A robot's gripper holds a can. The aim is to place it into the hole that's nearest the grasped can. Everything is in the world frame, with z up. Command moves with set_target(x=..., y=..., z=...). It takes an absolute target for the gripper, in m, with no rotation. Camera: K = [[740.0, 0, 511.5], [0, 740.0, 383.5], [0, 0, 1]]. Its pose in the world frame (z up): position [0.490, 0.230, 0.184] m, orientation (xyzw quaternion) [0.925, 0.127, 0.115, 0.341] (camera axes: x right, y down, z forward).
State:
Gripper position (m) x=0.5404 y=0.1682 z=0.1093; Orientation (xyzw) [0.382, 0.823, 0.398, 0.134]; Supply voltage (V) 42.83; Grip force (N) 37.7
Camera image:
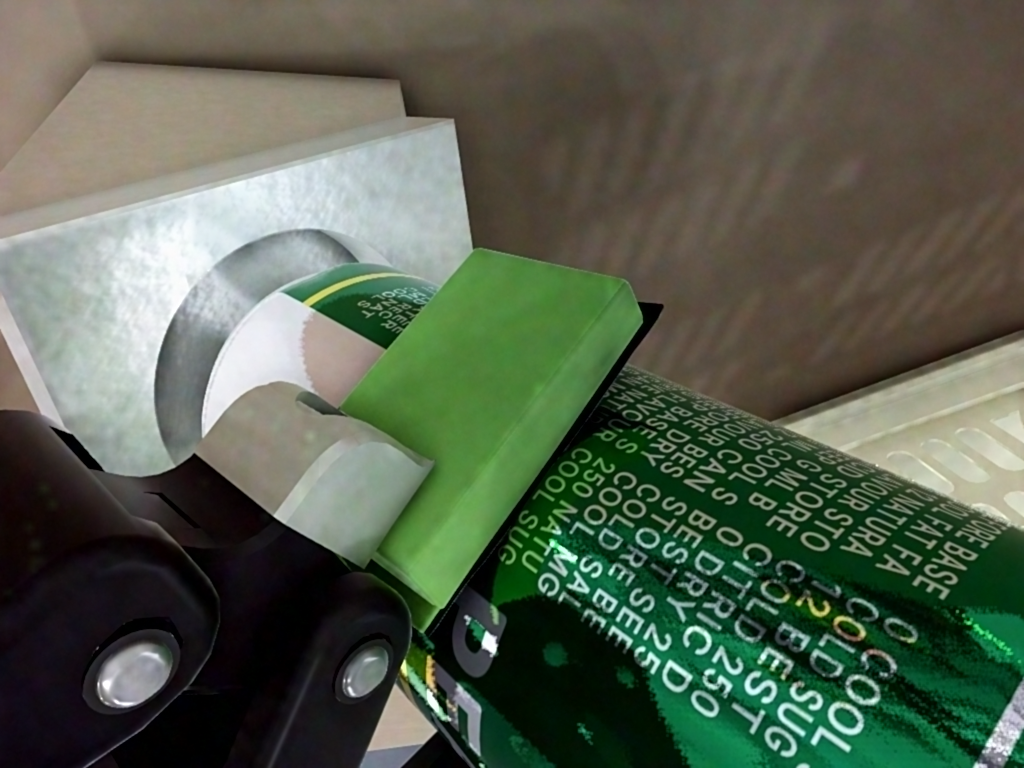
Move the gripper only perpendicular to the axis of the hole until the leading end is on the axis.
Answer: set_target(x=0.5376, y=0.1707, z=0.1098)
